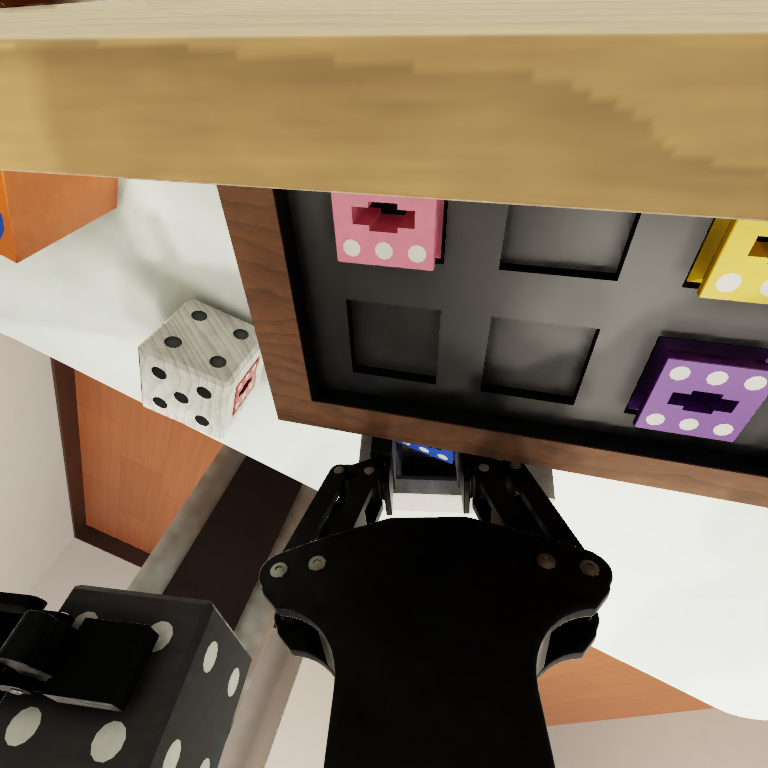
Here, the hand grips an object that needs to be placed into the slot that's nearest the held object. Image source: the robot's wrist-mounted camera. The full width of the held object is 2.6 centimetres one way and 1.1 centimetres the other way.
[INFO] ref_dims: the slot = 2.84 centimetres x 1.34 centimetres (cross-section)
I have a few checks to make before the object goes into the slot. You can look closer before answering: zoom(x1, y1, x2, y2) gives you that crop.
zoom(370, 390, 490, 510)
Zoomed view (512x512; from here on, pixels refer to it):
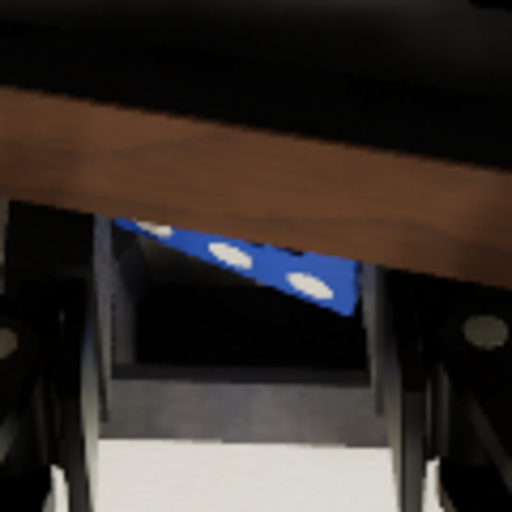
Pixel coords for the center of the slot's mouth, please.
[253, 301]
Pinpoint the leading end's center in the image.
[250, 227]
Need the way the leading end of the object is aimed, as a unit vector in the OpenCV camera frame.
[0.09, 0.50, 0.86]
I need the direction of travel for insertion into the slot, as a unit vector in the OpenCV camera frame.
[0.16, 0.45, 0.88]
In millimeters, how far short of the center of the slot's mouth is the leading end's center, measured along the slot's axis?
3.5 mm
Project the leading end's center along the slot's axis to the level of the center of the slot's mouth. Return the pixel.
[253, 238]
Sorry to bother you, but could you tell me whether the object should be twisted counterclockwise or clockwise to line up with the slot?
Counterclockwise
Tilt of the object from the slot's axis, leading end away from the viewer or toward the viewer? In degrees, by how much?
toward, 2°
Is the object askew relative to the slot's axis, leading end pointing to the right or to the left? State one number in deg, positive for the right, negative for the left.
-4
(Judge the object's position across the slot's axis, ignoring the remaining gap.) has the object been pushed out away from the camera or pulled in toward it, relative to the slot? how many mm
pushed out away from the camera, 6.5 mm
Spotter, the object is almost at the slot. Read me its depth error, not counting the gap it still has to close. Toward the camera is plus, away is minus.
-6.5 mm
